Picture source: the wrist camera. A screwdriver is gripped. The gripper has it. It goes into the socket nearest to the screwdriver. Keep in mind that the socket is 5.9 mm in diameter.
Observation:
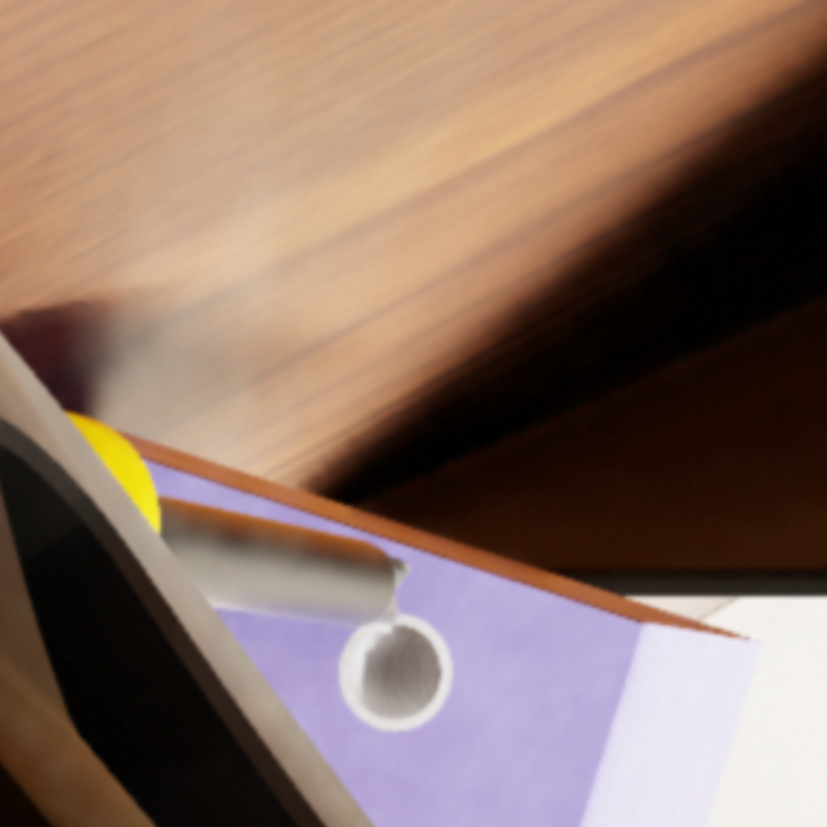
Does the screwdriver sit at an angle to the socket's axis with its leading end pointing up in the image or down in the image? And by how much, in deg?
Down, 1 deg
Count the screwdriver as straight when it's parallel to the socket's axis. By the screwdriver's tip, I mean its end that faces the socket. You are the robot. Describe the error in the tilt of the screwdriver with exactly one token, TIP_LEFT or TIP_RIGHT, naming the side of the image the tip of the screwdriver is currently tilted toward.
TIP_RIGHT
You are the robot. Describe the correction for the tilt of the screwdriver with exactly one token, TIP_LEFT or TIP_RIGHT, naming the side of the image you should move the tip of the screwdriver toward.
TIP_LEFT
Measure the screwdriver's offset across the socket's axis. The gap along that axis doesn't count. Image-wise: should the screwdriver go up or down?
Down
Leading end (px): (388, 589)
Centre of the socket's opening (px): (395, 672)
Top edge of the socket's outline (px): (395, 624)
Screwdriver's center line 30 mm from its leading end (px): (196, 553)
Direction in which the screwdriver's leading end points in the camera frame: [0.29, 0.20, 0.94]
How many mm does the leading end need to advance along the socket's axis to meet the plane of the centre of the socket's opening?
Hard to tell from nearly end-on: probably 16 to 41 mm. A side view would settle it.
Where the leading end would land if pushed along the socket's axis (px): (467, 602)
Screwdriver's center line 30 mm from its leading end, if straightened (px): (243, 567)
